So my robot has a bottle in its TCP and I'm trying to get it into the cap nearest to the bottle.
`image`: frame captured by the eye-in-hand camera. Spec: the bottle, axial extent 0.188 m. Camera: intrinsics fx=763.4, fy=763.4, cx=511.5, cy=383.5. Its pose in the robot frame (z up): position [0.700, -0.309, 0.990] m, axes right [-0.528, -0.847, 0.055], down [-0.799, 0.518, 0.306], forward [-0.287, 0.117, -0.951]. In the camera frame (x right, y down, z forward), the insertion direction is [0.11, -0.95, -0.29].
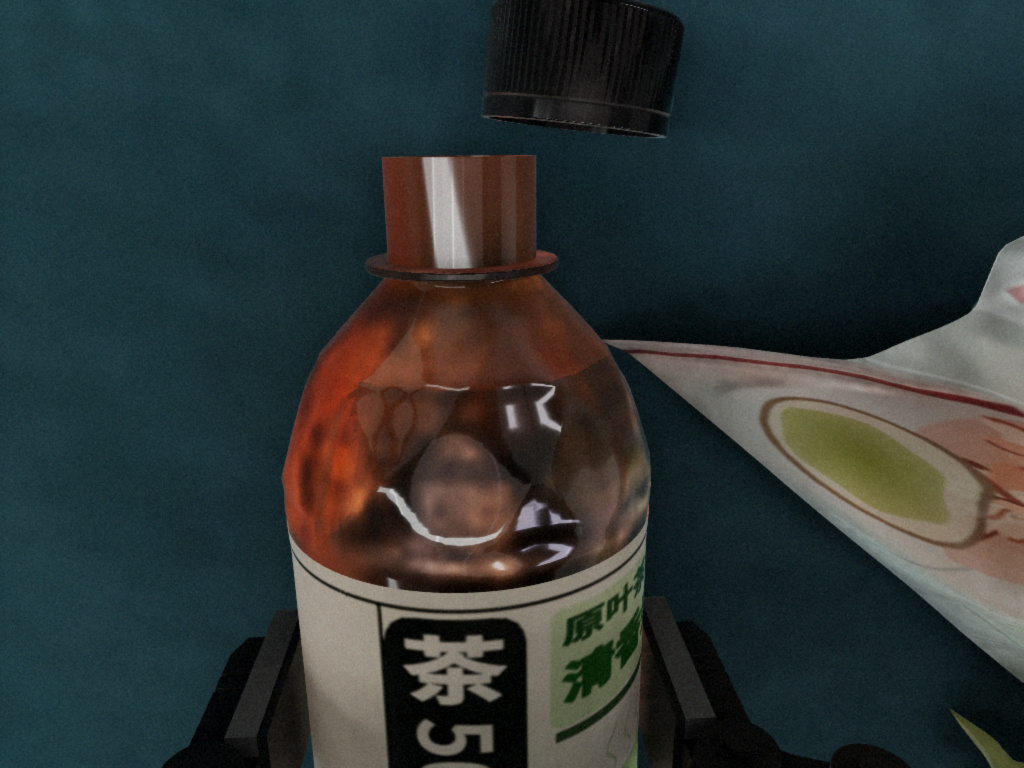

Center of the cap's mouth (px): x=573, y=127
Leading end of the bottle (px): x=459, y=156
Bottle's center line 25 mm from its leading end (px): x=464, y=307
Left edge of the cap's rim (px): x=488, y=117
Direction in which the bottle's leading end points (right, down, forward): [-0.01, -0.95, -0.30]
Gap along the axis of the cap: 6 mm
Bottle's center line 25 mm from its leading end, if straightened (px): x=446, y=306
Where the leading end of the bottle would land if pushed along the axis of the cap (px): x=462, y=114

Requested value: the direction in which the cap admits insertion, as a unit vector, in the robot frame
[0.79, -0.62, 0.00]

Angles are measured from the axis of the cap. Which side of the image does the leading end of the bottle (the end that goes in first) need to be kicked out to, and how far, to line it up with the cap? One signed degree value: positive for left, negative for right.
-7°
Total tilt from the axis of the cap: 7°
